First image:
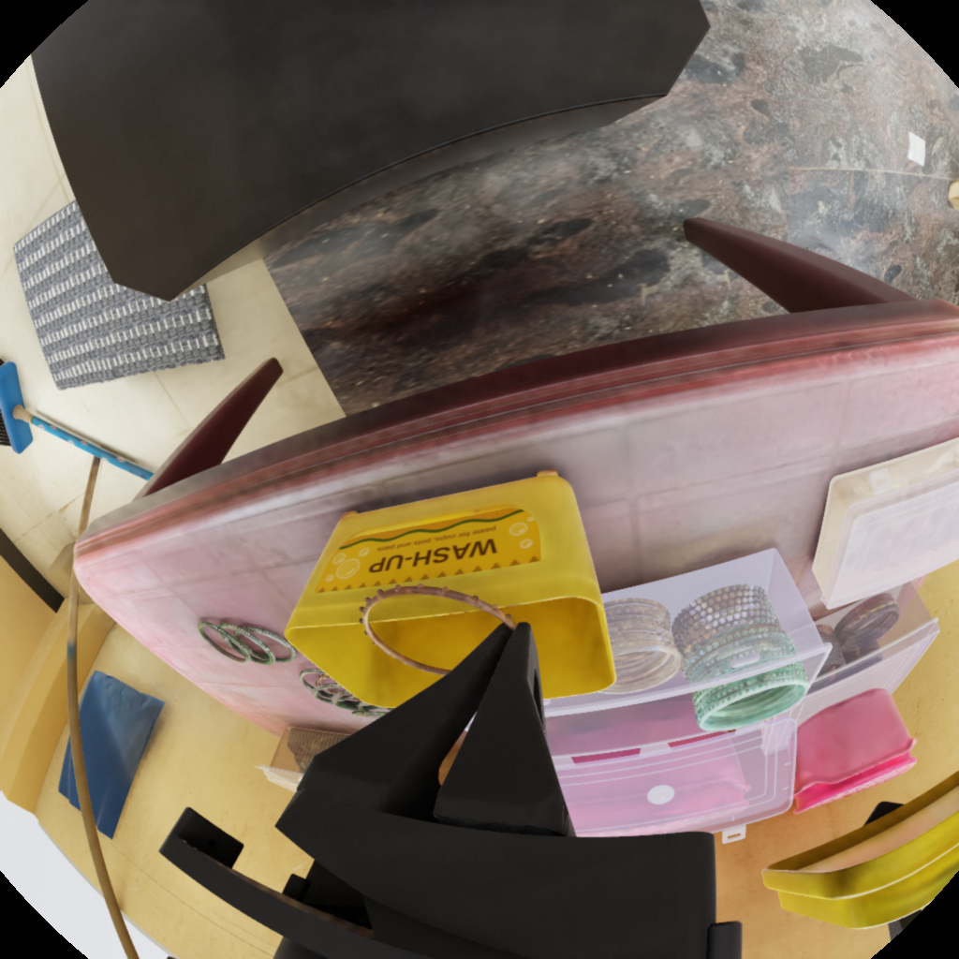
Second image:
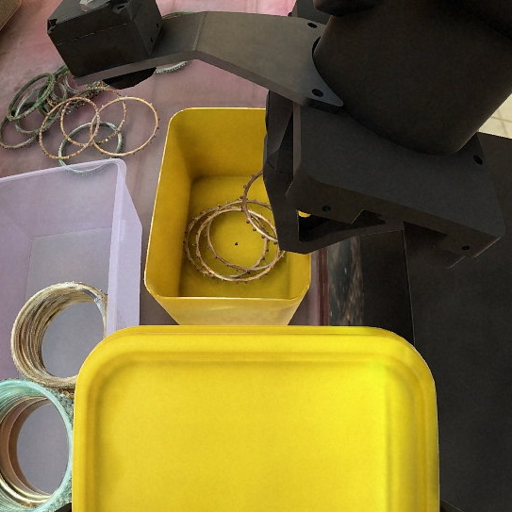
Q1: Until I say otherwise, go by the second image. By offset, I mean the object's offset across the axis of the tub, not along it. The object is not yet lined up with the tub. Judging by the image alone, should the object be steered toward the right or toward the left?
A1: Toward the left

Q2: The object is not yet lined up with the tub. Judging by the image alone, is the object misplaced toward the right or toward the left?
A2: Toward the right

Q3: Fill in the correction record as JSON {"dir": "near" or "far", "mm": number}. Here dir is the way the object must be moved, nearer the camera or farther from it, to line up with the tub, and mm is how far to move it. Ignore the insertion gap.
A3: {"dir": "far", "mm": 8.5}

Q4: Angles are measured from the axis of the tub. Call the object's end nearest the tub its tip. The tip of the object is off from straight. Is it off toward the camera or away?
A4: toward

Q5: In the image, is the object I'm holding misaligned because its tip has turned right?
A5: No

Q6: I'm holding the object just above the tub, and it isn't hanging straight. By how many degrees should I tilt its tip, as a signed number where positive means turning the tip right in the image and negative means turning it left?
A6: 2°
